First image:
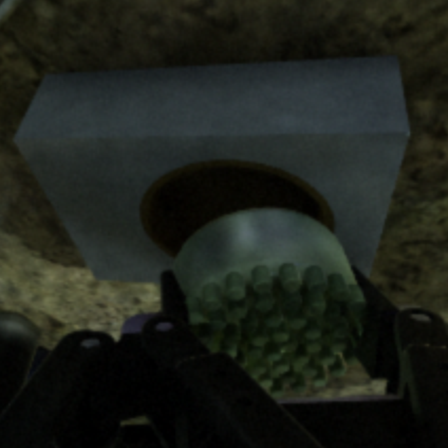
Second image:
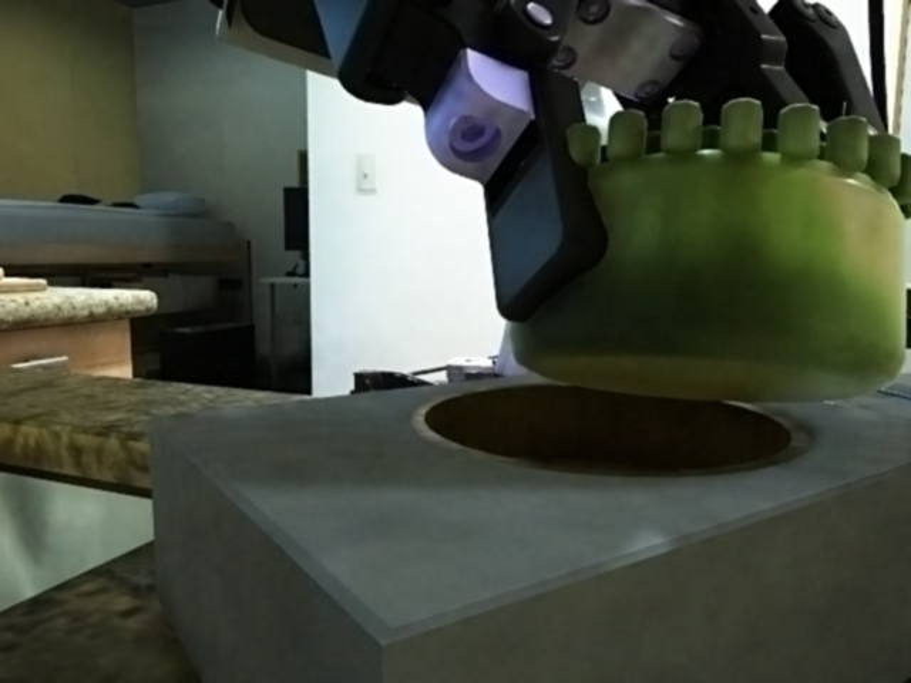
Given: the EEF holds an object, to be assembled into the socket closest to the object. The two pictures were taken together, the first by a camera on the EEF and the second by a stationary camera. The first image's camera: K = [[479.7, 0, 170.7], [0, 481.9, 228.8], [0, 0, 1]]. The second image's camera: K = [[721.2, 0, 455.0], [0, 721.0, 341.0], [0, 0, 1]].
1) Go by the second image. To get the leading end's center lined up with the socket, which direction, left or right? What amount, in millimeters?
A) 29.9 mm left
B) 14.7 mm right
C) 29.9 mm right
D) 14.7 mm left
D
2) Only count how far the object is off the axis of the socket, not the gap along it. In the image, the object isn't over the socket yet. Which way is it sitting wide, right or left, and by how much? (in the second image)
Right, 14.7 mm
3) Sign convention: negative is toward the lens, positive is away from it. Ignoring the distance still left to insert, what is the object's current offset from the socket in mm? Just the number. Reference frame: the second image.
-3.5
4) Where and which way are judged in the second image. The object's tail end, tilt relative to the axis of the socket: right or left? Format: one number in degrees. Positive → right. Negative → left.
1
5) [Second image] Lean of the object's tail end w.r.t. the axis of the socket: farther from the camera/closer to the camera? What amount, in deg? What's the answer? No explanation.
17° farther
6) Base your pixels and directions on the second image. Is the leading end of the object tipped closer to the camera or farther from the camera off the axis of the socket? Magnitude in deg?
17° closer
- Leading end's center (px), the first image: (254, 267)
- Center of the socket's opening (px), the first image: (233, 227)
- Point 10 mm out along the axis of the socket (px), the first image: (231, 251)
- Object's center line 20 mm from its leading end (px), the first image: (263, 311)
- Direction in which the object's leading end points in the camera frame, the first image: [-0.03, -0.67, 0.74]
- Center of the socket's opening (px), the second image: (599, 417)
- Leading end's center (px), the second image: (689, 383)
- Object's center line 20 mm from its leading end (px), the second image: (695, 267)
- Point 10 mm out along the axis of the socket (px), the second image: (601, 362)
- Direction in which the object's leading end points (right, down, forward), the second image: [-0.10, 0.98, -0.15]
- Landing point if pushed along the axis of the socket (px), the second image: (687, 428)
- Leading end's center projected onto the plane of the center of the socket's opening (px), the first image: (255, 249)
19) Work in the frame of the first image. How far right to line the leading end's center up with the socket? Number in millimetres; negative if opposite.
-8.5
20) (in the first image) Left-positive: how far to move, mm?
8.5 mm
